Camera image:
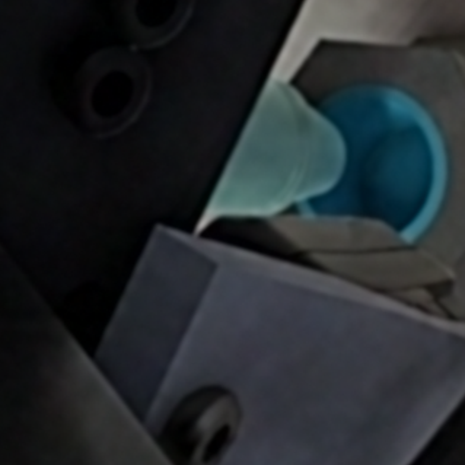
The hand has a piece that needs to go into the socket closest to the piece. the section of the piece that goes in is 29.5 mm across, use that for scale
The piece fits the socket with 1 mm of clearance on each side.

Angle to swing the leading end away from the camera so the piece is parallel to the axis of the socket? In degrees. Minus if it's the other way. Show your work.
Leading end at (313, 155)
20 mm back along its center line: (270, 146)
If it were straight, that would be at (271, 137)
The difference has a component of 2.7 px nearer to the camera
At about 4.1 px/mm, that's 2.7 / 4.1 = 0.7 mm
Its tail end leans asin(0.7 / 20) = 2° that way, so its leading end points further from the camera
Final answer: -2
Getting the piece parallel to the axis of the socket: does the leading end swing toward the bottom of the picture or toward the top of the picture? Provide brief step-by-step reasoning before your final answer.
Leading end at (313, 155)
20 mm back along its center line: (270, 146)
If it were straight, that would be at (271, 137)
The difference has a component of 8.9 px toward the bottom of the picture
At about 4.68 px/mm, that's 8.9 / 4.68 = 1.9 mm
Its tail end leans asin(1.9 / 20) = 5° that way, so its leading end points toward the top of the picture
Final answer: Down
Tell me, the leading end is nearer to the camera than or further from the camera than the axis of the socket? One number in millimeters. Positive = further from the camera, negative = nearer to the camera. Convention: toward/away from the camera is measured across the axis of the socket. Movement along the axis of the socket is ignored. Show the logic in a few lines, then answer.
Leading end at (313, 155), socket at (365, 167)
Gap along the axis ≈ 1.1 mm
Pushed straight in, it lands at (315, 156)
Its miss has a component of 50.4 px further from the camera
Scale that way ≈ 4.12 px/mm
Offset = 50.4 / 4.12 = 12.2 mm
Final answer: +12.2
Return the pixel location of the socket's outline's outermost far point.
(305, 142)
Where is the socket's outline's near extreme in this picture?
(429, 195)
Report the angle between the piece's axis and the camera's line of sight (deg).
27°
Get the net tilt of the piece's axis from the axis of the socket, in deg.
6°
